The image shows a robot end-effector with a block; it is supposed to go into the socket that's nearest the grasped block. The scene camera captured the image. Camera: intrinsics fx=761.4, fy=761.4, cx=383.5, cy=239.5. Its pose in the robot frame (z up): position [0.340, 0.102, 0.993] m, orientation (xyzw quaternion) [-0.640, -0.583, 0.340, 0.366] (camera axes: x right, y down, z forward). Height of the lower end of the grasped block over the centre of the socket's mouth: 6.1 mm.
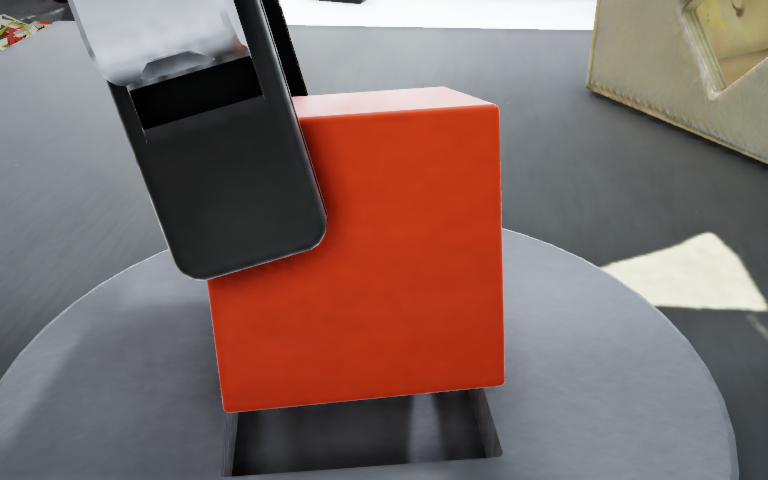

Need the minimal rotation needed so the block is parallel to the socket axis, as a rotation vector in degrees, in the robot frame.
[-2, 15, 0]
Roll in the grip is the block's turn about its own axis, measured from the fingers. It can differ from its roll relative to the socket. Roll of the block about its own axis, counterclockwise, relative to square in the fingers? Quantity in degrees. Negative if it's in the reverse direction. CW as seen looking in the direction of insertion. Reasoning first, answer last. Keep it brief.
Across its bottom, its midline runs from (236, 357) to (476, 335)
Square in the fingers, that would run from (236, 356) to (477, 336)
So it's rolled about 1° counterclockwise
Final answer: 1
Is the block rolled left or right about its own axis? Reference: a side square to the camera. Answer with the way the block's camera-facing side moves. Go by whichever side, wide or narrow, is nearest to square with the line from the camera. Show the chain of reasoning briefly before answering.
Across its bottom, its midline runs from (236, 357) to (476, 335)
Square to the camera, that would run from (236, 356) to (477, 336)
So it's rolled about 2° right
Final answer: right
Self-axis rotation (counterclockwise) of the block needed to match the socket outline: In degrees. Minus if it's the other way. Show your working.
Across its bottom, its midline runs from (236, 357) to (476, 335)
Matched to the socket, that would run from (236, 357) to (477, 335)
So it's rolled about 1° counterclockwise
Final answer: -1
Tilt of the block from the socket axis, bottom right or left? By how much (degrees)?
right, 2°
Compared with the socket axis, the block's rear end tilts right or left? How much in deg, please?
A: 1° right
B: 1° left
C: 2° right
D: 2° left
D
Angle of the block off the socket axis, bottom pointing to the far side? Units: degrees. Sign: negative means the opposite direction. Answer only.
-15
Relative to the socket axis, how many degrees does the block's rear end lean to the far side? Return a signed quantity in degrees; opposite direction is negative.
15
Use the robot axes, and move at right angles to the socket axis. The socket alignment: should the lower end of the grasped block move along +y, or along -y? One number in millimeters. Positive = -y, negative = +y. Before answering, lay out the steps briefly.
Move right ≈ -0.7 mm, along [0.04, 1.00, 0.00]
Move to the far side ≈ -0.4 mm, along [-1.00, 0.04, 0.00]
y: -0.7 × 1.0 + -0.4 × 0.04 = -0.7 mm
Final answer: 0.7
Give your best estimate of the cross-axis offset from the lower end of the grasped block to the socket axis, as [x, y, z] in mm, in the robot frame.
[0.3, -0.7, 0.0]
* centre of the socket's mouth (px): (355, 373)
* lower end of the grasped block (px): (358, 346)
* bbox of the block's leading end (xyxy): [223, 296, 506, 415]
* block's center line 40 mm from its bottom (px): (341, 125)
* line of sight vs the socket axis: 50°
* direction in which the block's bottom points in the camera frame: [0.06, 0.96, 0.26]
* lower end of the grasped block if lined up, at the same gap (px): (354, 347)
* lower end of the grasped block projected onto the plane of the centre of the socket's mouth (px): (358, 372)
